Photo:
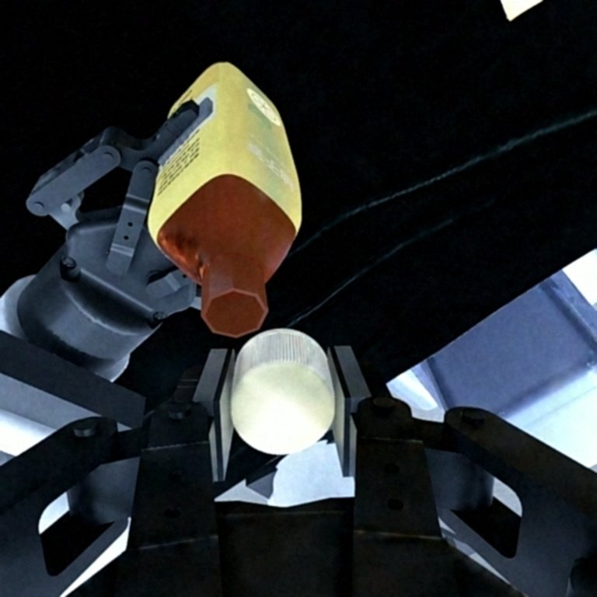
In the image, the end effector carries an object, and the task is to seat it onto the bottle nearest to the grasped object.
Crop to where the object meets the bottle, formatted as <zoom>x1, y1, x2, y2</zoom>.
<zoom>170, 240, 430, 500</zoom>
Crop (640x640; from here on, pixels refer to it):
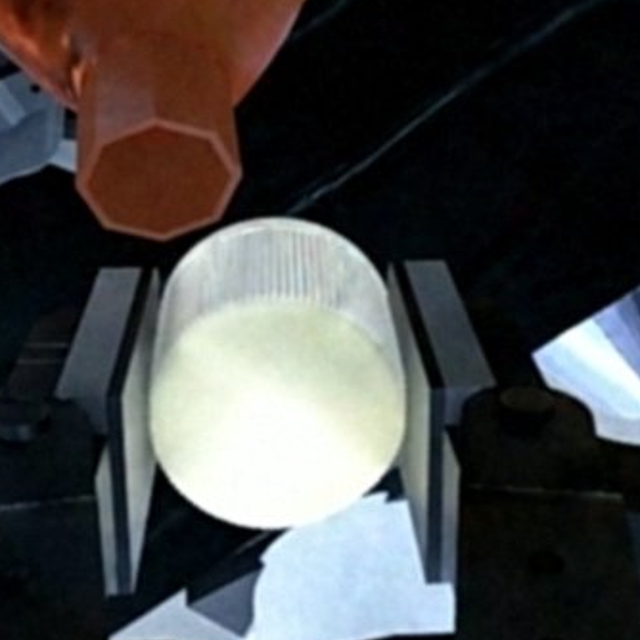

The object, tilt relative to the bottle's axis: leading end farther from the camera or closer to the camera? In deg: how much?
farther, 24°

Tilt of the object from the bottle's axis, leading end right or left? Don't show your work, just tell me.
right

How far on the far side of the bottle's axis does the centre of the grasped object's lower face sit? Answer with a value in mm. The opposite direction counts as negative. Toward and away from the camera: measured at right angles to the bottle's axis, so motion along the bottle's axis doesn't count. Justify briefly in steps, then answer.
Leading end at (277, 324), bottle at (159, 182)
Gap along the axis ≈ 30.0 mm
Pushed straight on, it lands at (255, 175)
Its miss has a component of 3.4 px farther from the camera
Scale that way ≈ 4.99 px/mm
Offset = 3.4 / 4.99 = 0.7 mm
Answer: +0.7

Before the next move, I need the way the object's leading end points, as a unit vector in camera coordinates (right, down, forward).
[-0.04, -0.28, 0.96]

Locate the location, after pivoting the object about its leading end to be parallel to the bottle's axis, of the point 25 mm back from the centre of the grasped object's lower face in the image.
(301, 484)
